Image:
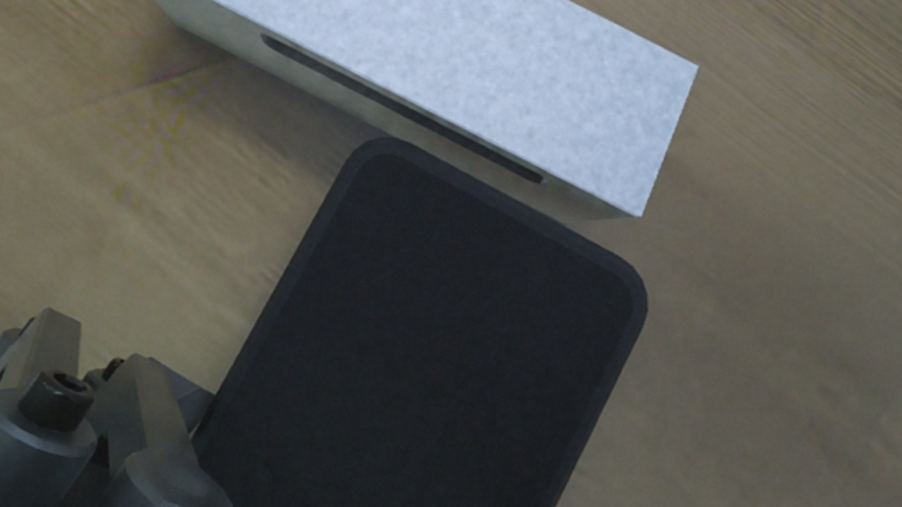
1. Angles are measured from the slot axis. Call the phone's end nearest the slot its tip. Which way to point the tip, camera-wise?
Away from the camera.
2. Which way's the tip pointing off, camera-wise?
Toward the camera.
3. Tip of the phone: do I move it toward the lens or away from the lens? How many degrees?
Away from the lens, 8.8°
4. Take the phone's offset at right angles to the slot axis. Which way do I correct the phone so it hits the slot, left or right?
left
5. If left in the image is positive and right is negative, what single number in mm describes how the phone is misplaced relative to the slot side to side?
-35 mm
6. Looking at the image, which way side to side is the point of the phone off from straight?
Right
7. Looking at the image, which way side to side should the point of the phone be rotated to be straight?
Left
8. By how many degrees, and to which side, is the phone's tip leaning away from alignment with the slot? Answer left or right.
2.2 degrees, right
